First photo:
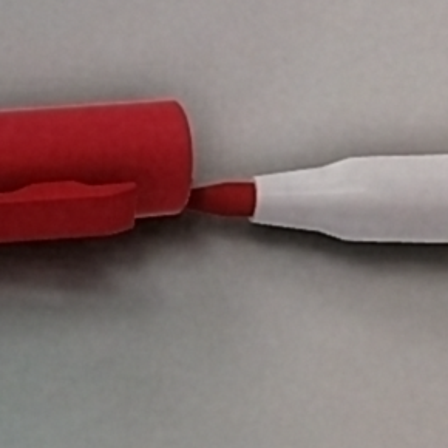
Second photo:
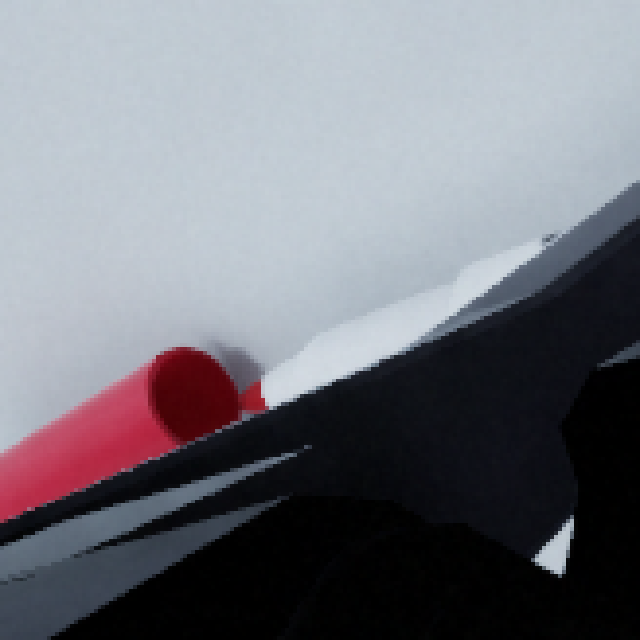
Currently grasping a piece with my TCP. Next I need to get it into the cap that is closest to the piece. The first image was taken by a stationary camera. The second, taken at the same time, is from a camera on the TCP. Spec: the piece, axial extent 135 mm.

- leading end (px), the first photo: (180, 199)
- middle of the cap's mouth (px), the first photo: (176, 156)
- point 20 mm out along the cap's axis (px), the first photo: (390, 139)
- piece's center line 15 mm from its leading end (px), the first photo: (343, 199)
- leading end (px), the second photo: (241, 403)
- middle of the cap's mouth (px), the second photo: (195, 399)
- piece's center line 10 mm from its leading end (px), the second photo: (302, 385)
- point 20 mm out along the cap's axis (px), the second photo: (316, 328)
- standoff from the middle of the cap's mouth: 1 mm
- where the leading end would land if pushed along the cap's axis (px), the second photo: (237, 406)
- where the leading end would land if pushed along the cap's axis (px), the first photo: (172, 200)
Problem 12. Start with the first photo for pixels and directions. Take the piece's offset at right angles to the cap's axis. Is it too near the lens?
No
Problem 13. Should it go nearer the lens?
Yes
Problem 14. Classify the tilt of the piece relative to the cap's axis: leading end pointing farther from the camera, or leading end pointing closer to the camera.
farther
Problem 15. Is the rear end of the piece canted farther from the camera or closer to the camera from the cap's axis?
closer
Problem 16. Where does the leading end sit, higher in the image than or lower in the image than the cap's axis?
lower
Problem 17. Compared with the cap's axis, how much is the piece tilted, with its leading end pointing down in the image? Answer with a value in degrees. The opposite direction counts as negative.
-4
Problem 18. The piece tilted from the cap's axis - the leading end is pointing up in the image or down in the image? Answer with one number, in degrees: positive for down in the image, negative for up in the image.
-4
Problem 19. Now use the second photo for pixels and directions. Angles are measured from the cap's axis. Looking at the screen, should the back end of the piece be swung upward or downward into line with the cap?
upward
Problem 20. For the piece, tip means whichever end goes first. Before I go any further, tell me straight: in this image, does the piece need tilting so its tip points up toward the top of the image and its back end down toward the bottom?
No
